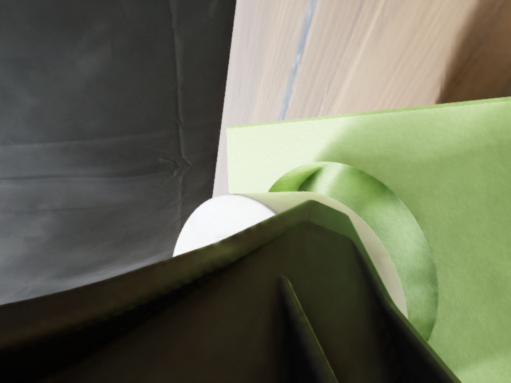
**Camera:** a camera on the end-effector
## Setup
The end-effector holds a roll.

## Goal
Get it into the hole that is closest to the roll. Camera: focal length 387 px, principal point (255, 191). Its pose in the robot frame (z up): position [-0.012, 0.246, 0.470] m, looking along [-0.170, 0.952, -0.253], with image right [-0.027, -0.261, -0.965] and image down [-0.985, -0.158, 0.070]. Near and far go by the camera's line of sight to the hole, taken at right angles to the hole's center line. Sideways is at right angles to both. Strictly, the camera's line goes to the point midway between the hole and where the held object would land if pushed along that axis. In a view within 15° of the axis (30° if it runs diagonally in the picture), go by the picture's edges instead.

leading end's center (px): (304, 299)
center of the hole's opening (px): (326, 269)
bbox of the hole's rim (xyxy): [252, 161, 438, 380]
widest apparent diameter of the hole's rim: 229 px
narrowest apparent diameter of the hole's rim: 174 px
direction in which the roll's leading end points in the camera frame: [0.75, -0.02, 0.66]
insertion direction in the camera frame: [0.72, -0.09, 0.69]
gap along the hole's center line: 7.2 mm
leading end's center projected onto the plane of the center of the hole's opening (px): (318, 293)

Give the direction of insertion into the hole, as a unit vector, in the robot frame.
[-0.05, 0.48, -0.87]

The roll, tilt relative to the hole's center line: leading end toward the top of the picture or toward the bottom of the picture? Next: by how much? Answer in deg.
4° down

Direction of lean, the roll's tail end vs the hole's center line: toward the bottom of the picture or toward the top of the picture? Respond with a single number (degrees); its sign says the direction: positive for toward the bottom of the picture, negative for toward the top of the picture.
-4

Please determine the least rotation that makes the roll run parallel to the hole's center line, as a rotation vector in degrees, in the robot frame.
[2, -3, -2]

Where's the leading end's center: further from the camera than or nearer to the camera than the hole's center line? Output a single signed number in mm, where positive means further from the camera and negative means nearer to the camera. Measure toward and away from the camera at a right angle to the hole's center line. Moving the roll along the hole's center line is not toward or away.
+6.7

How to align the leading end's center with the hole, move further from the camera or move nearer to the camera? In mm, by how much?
6.7 mm nearer

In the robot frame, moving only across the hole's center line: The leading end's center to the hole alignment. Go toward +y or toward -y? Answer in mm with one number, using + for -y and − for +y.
+2.0

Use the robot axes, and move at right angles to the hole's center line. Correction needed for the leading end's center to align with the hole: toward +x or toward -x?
+x
